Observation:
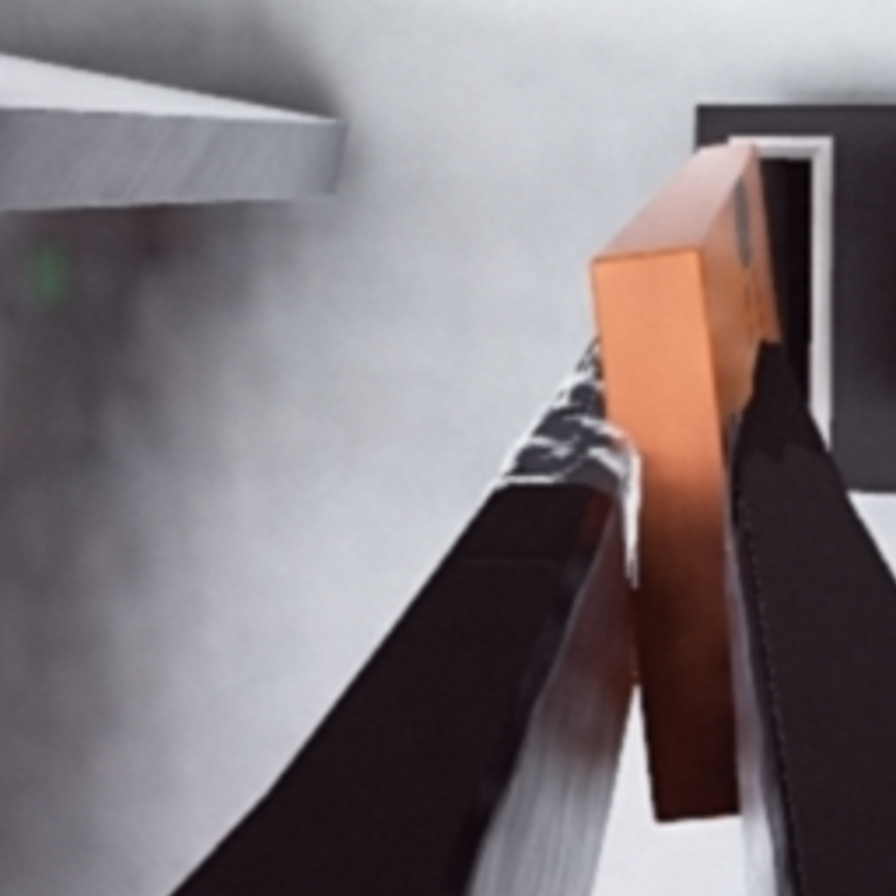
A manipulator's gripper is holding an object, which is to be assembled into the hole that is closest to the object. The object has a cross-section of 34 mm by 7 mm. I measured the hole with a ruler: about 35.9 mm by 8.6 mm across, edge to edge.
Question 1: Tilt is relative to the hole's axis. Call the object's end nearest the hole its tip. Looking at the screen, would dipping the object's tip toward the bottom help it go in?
Yes

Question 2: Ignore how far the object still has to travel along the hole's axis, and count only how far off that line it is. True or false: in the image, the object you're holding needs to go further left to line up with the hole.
True

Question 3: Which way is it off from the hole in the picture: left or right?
Right

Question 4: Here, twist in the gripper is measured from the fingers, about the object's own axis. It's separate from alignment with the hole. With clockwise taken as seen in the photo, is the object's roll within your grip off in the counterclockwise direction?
Yes

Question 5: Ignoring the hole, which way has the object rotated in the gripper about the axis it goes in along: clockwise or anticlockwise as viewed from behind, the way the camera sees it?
anticlockwise

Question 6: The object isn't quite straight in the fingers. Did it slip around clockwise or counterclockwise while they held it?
It slipped around counterclockwise, 8 degrees.

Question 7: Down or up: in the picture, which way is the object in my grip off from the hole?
up

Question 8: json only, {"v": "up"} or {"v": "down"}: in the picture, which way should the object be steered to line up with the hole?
{"v": "down"}

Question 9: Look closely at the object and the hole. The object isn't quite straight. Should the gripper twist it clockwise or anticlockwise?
clockwise

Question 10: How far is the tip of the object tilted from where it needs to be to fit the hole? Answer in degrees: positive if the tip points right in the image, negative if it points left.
-11°

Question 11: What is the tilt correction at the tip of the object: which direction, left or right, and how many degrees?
Right, 11°
